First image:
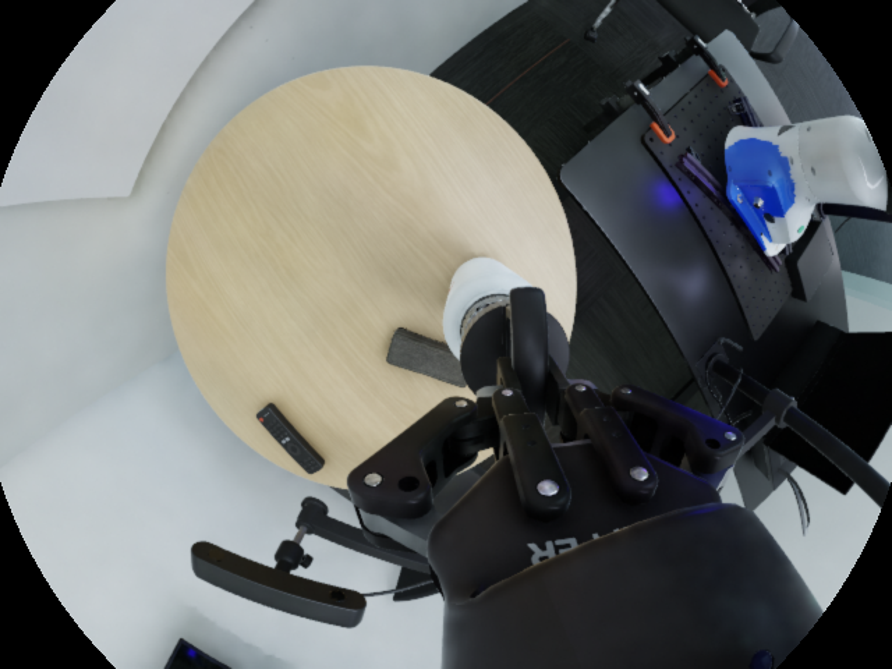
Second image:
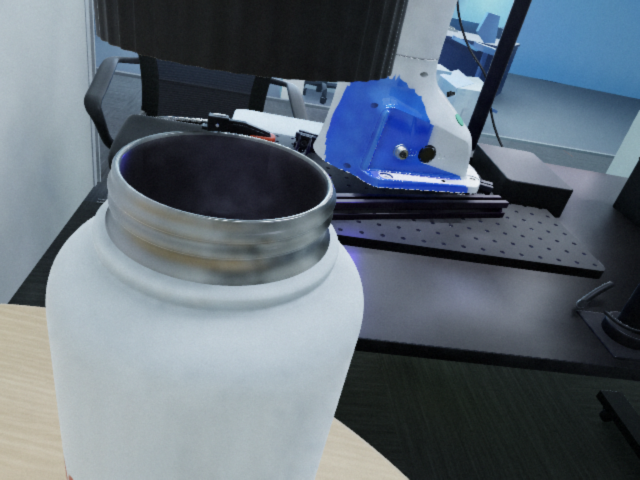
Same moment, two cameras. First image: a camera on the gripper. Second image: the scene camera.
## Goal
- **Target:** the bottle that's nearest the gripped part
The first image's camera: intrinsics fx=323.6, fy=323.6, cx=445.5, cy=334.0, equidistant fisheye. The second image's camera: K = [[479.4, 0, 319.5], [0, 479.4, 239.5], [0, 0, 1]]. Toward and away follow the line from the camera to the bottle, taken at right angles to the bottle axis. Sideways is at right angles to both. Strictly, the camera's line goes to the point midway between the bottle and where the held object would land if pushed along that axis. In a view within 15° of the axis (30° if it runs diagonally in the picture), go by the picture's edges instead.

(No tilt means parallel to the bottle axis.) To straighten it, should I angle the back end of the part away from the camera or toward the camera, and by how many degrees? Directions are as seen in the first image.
Away from the camera, 3 degrees

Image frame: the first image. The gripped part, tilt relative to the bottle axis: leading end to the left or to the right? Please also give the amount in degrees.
2° left
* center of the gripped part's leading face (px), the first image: (511, 349)
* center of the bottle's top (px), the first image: (500, 337)
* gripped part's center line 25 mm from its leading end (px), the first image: (517, 361)
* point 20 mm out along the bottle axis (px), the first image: (503, 346)
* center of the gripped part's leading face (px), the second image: (251, 50)
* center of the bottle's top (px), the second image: (229, 168)
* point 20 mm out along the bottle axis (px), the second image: (236, 92)
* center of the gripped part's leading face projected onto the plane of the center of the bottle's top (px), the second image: (238, 164)
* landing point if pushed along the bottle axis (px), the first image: (505, 336)

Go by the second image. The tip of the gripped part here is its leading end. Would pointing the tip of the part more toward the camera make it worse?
Yes

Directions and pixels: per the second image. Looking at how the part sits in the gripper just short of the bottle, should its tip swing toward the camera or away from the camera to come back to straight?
Its tip should swing 3° away from the camera.

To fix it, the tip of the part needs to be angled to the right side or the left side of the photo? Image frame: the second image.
It needs to be angled to the left side.
